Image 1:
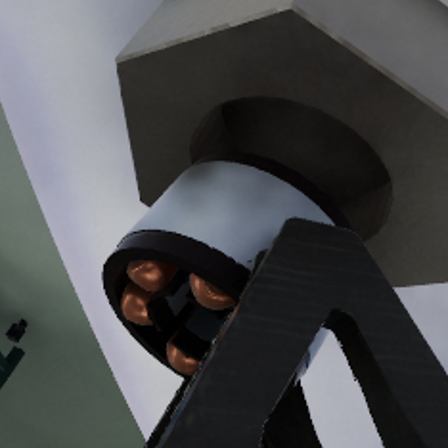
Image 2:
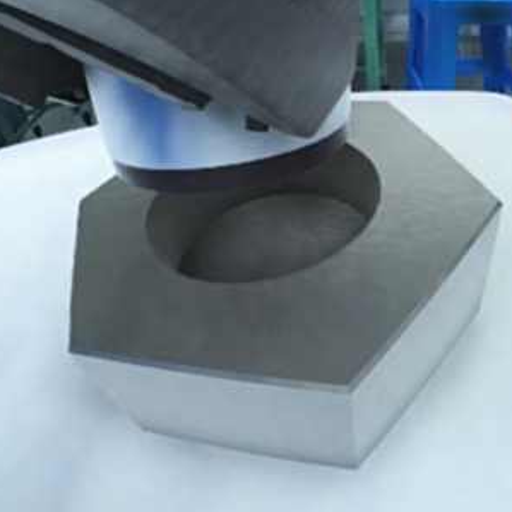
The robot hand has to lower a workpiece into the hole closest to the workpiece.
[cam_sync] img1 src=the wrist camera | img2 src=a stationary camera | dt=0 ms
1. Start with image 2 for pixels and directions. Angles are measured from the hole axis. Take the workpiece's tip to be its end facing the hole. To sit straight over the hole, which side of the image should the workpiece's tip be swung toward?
Right
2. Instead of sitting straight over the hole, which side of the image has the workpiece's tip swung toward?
Left
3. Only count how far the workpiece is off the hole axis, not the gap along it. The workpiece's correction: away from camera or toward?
Toward the camera.
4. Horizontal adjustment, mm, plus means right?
2 mm
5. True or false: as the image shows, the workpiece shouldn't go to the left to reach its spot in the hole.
True
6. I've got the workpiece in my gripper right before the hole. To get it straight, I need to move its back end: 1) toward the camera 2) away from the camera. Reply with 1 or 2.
1
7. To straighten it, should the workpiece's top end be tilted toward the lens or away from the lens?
Toward the lens, 6.0 degrees.
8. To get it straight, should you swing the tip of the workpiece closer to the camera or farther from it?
farther
